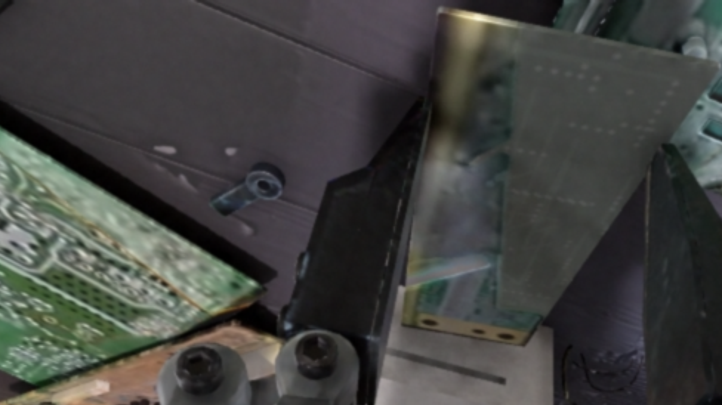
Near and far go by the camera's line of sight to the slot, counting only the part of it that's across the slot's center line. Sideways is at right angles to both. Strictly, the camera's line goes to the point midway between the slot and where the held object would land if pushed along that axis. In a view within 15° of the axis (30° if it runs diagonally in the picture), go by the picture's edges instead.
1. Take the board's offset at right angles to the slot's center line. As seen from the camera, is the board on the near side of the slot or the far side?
far
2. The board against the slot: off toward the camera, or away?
away
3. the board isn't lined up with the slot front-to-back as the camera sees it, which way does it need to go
forward, toward the camera
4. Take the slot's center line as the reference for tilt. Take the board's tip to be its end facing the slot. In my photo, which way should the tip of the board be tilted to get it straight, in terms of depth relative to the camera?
Toward the camera
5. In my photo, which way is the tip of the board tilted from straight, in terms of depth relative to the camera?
Away from the camera
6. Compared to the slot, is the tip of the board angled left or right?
Right.
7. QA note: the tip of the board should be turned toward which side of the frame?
Left
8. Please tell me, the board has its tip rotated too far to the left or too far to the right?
Too far to the right.
